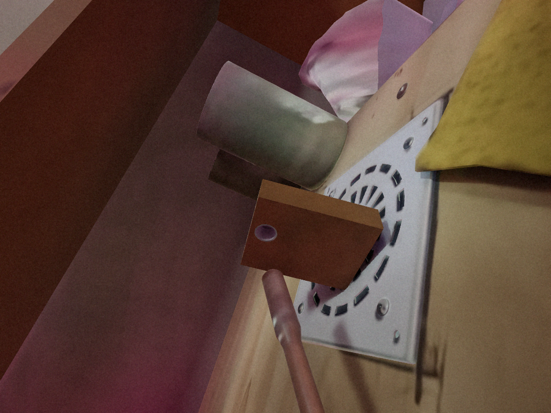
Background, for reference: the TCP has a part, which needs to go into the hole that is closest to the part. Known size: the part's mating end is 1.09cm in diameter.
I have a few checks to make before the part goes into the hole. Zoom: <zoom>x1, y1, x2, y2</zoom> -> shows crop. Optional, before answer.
<zoom>200, 220, 340, 360</zoom>
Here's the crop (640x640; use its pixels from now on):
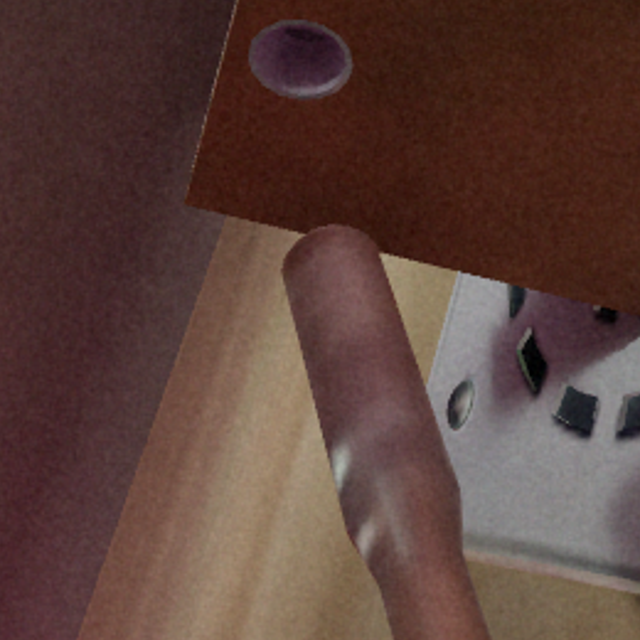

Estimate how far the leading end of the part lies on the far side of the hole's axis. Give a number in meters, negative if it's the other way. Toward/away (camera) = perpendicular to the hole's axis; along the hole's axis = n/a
0.003

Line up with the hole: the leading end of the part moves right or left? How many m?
left, 0.007 m

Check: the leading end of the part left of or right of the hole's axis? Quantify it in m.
right, 0.007 m

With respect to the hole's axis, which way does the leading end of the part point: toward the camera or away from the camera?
away

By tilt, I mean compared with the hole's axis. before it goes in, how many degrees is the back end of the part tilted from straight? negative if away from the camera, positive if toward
+7°
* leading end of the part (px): (328, 258)
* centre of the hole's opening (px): (300, 60)
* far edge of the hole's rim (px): (295, 94)
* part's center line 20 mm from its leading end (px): (369, 396)
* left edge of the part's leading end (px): (279, 260)
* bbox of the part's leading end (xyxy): [280, 220, 376, 295]
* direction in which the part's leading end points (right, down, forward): [-0.21, -0.50, 0.84]
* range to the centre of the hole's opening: 17.9 cm
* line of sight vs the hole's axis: 41 degrees
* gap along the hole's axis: 0.029 m
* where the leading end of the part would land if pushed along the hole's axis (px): (351, 86)
